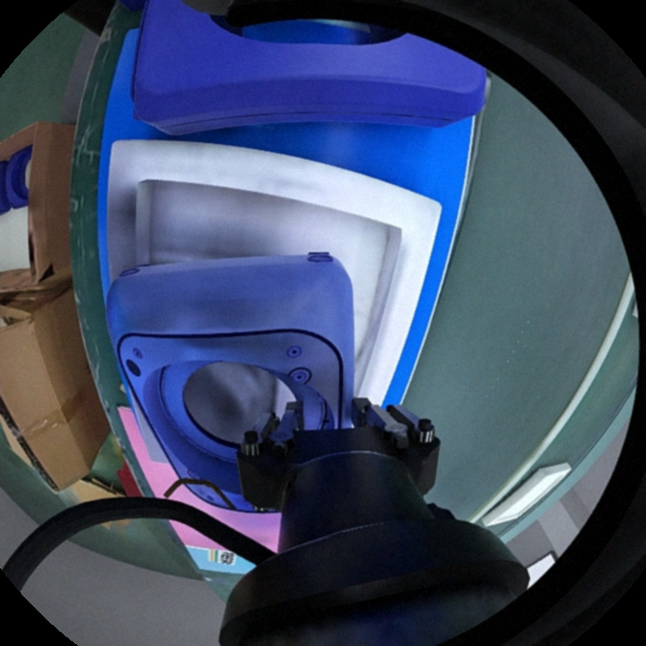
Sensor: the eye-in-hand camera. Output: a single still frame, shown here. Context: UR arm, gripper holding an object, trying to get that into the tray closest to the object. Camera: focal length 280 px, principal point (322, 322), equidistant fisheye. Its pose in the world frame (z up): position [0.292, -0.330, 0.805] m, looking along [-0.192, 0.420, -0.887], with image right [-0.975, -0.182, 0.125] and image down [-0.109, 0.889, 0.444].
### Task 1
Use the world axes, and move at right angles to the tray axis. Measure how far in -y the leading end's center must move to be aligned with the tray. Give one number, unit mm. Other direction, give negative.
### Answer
+20
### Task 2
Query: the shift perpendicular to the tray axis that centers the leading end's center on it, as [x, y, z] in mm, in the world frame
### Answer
[-3.7, -20.4, 0.0]
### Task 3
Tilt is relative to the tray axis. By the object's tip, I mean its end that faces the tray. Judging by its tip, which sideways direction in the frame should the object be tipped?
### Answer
Left
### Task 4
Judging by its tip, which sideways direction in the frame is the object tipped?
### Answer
Right
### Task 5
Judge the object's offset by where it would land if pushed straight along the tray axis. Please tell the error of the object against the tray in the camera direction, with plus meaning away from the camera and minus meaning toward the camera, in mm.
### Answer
+21 mm
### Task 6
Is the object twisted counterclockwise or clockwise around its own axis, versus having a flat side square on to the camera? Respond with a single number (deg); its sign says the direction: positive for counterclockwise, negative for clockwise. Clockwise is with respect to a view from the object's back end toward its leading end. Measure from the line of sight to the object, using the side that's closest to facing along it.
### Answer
+20
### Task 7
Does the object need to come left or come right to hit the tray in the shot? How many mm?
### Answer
Right, 2 mm
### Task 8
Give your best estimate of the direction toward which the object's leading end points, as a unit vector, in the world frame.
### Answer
[-0.06, 0.01, -1.00]
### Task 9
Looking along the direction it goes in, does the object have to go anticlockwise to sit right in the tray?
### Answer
No
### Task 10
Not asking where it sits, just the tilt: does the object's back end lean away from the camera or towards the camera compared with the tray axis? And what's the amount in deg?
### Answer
0°
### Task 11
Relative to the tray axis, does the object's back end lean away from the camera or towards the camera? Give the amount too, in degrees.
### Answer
0°
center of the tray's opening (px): (252, 364)
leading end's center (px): (245, 395)
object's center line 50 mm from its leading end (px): (234, 440)
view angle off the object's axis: 42°
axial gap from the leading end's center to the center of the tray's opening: 18 mm
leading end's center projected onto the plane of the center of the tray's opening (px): (247, 382)
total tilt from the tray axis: 4°
